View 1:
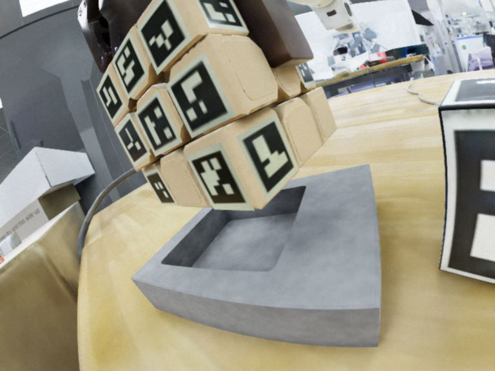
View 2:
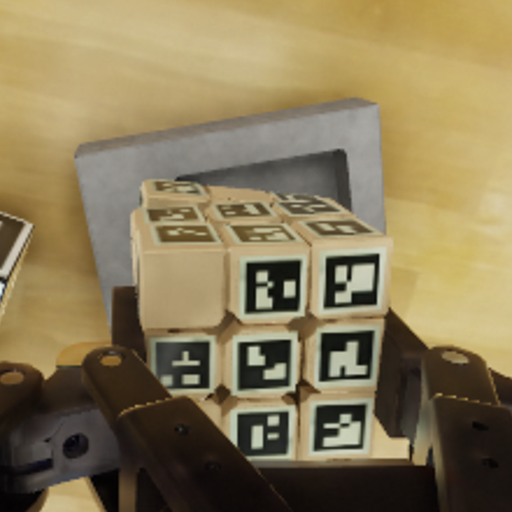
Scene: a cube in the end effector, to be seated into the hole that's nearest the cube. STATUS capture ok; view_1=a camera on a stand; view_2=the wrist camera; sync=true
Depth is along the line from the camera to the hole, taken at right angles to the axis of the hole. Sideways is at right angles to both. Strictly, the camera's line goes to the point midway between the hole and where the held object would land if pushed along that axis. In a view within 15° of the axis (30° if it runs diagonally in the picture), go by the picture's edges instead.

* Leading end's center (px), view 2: [222, 273]

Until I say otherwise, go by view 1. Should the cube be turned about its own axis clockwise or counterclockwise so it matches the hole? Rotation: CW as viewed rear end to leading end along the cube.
Counterclockwise

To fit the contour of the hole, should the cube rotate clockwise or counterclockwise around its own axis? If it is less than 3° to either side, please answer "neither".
Counterclockwise

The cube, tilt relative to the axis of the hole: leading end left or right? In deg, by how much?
Right, 0.9°

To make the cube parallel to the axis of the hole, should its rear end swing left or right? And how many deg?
Right, 0.9°

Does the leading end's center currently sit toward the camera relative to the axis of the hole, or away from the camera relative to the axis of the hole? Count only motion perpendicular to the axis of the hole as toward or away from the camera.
Toward

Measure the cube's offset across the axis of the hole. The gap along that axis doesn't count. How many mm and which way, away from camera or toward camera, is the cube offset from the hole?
14.3 mm toward the camera.
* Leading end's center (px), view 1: [249, 168]
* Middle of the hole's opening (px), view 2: [269, 244]
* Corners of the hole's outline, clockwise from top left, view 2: [172, 177], [348, 147], [359, 306], [197, 333]
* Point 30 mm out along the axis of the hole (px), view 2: [290, 276]

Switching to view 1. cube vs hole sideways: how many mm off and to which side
14.5 mm, right

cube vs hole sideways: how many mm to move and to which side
14.5 mm, left
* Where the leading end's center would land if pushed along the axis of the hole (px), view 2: [212, 246]
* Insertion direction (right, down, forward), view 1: [0.38, 0.87, 0.30]
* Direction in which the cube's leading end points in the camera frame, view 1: [0.39, 0.87, 0.31]
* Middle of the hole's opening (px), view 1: [236, 224]
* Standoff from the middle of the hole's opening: 25.7 mm
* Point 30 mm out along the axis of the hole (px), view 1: [209, 167]
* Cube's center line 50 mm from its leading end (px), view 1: [194, 47]
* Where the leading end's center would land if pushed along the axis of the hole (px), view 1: [272, 223]
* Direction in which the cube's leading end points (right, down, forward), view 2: [-0.04, -0.29, 0.96]
